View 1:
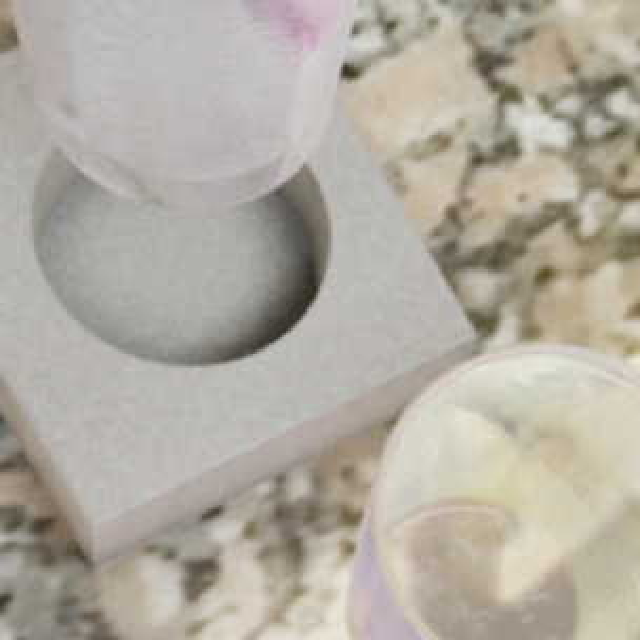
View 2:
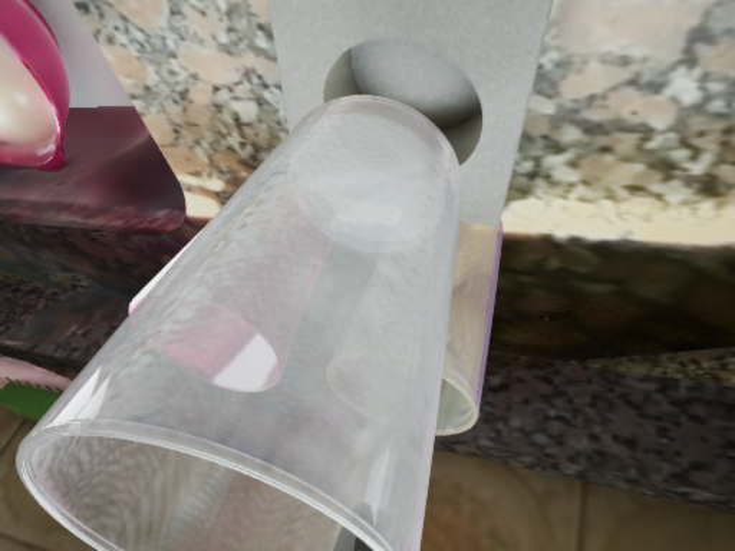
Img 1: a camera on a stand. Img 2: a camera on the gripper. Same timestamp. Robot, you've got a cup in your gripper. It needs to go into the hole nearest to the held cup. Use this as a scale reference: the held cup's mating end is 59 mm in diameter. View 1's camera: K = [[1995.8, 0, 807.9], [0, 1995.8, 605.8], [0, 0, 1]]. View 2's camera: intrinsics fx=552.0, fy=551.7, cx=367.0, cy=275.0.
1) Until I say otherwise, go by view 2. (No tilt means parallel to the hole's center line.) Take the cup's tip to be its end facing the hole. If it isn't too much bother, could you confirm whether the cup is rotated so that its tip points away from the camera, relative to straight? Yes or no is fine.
Yes

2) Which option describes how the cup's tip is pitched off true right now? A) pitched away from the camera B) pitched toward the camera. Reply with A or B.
A

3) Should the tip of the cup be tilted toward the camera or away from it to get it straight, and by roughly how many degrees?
Toward the camera, 10°

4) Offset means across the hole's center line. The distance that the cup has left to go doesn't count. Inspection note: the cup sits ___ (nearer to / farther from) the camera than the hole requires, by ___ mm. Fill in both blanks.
Nearer to, 11.3 mm

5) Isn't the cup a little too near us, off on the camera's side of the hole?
Yes

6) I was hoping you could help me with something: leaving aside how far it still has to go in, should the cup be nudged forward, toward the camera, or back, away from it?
back
